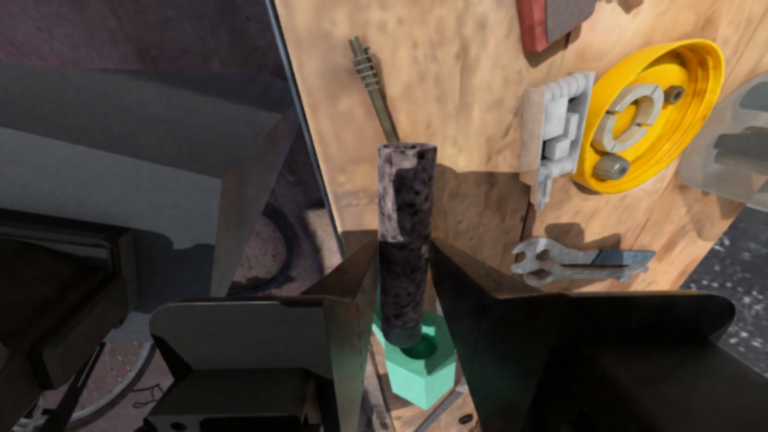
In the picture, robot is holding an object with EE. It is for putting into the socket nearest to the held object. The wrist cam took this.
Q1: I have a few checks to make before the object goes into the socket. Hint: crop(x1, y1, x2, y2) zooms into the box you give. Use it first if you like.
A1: crop(330, 220, 520, 410)
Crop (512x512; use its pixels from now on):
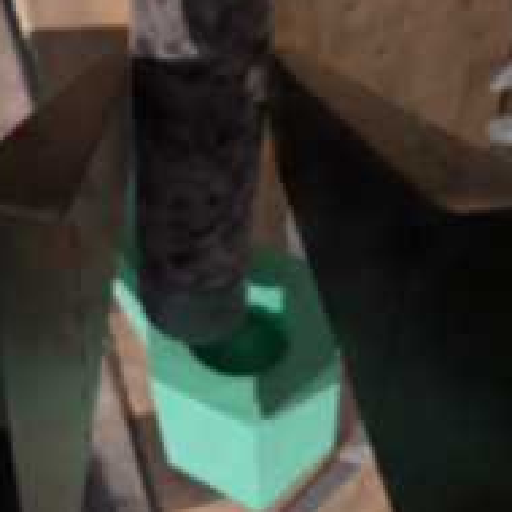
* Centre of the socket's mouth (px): (235, 315)
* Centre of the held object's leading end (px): (192, 297)
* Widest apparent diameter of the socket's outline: 119 px
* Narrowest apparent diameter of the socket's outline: 111 px
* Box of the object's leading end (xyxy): [138, 254, 247, 348]
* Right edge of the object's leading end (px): (247, 297)
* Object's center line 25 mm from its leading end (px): (194, 204)
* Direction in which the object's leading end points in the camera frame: [0.01, 0.91, 0.41]
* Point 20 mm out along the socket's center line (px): (230, 255)
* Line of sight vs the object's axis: 40 degrees
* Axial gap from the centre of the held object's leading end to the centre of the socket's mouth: 2.3 mm
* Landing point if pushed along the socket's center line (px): (193, 303)
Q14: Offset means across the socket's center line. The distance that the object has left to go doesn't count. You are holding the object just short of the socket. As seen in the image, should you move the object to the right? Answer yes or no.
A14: Yes
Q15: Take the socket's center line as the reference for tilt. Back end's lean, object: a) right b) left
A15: a
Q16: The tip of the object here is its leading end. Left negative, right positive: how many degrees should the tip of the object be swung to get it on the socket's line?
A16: 6°
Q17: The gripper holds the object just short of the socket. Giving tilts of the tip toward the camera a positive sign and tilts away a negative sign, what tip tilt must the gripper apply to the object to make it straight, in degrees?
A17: -8°
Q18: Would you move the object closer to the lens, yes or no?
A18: Yes
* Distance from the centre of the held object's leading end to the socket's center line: 8.9 mm
